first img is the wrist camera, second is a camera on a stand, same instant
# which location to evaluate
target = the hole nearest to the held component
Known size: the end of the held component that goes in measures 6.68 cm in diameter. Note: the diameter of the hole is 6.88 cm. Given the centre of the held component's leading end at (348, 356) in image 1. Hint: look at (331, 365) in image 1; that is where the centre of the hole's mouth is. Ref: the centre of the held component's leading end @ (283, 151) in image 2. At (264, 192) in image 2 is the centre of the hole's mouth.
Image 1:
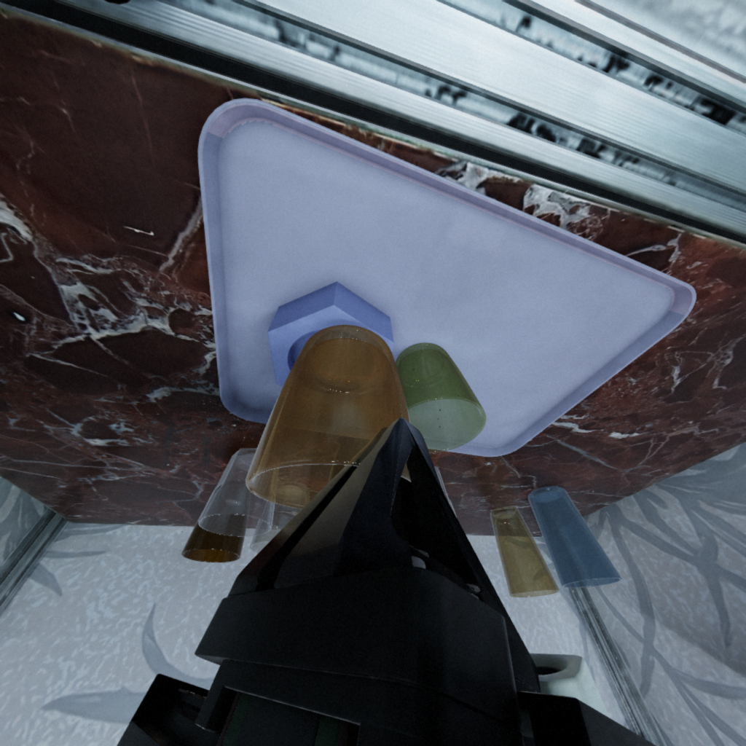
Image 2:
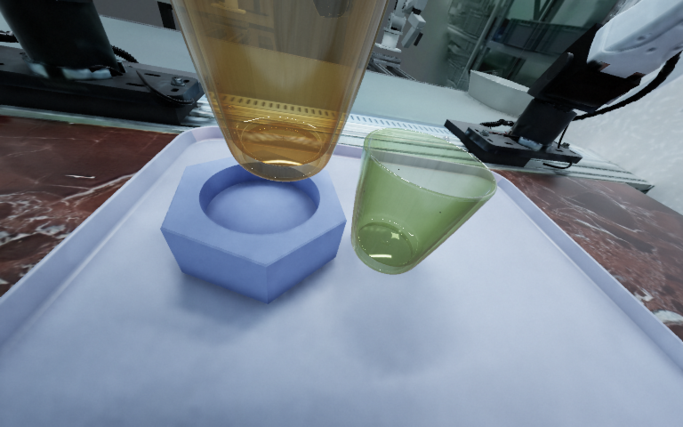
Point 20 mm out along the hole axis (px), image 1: (329, 382)
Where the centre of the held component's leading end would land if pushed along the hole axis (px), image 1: (349, 343)
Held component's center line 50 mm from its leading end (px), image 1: (342, 417)
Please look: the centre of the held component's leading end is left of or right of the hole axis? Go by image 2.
Right
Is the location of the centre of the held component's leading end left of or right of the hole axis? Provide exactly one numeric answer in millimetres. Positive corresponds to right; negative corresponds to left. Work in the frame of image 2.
11.6
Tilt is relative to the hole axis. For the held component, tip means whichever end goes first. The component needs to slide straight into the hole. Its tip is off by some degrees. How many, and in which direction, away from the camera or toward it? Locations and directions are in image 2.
8 degrees, away from the camera.
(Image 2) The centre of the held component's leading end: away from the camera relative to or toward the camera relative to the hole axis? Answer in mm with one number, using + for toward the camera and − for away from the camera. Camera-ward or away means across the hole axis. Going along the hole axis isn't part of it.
-23.9
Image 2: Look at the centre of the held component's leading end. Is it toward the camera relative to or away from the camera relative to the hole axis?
Away
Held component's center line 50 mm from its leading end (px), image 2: (283, 66)
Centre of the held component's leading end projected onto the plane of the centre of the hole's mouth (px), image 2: (282, 171)
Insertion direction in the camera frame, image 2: [-0.20, 0.72, 0.66]
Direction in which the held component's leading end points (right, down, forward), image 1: [0.01, -0.77, 0.64]
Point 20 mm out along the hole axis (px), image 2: (263, 163)
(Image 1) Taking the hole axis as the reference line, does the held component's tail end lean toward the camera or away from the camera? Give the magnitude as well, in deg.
Away, 7°
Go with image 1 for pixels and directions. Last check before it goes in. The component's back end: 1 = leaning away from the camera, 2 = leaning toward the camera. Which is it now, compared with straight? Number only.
1
